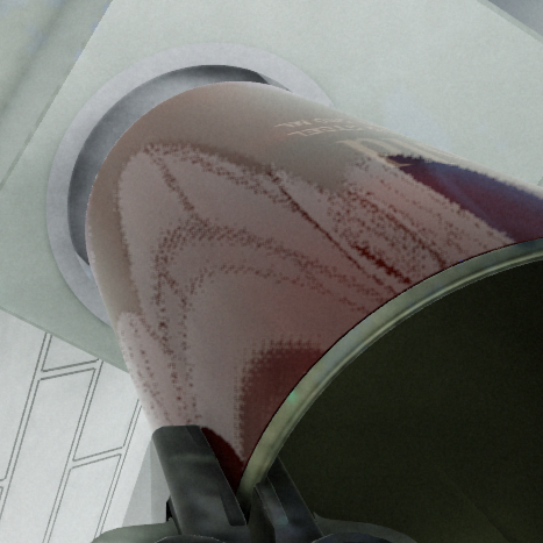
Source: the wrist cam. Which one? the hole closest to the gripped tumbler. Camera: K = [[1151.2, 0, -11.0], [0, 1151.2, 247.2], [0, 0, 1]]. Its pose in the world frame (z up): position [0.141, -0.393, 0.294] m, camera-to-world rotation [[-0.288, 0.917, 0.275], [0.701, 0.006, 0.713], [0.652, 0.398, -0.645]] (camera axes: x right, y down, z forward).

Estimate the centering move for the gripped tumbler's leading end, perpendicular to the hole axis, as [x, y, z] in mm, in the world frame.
[2.0, 2.4, 1.8]

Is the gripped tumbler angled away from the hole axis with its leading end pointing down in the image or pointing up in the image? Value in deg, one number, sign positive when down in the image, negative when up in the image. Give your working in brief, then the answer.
Leading end at (221, 218)
50 mm back along its center line: (295, 293)
If it were straight, that would be at (292, 289)
The difference has a component of 5.0 px down in the image
At about 4.56 px/mm, that's 5.0 / 4.56 = 1.1 mm
Its tail end leans asin(1.1 / 50) = 1° that way, so its leading end points up in the image
Answer: -1

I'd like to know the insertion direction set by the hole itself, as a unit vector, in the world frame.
[0.00, 0.60, -0.80]

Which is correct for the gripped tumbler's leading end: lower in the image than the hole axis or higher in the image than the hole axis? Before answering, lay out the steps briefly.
Leading end at (221, 218), hole at (202, 201)
Gap along the axis ≈ 24.3 mm
Pushed straight in, it lands at (194, 191)
Its miss has a component of 9.9 px up in the image
Scale that way ≈ 3.61 px/mm
Offset = 9.9 / 3.61 = 2.7 mm
Answer: higher

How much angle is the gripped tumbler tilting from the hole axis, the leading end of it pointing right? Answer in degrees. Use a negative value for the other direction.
-1

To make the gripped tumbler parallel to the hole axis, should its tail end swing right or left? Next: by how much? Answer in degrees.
1° left
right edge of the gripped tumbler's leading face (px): (354, 213)
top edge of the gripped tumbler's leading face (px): (231, 80)
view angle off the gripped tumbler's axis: 26°
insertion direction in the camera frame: [-0.10, -0.32, 0.94]
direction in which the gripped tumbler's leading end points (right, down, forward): [-0.12, -0.34, 0.93]
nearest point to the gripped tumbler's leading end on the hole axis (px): (229, 228)
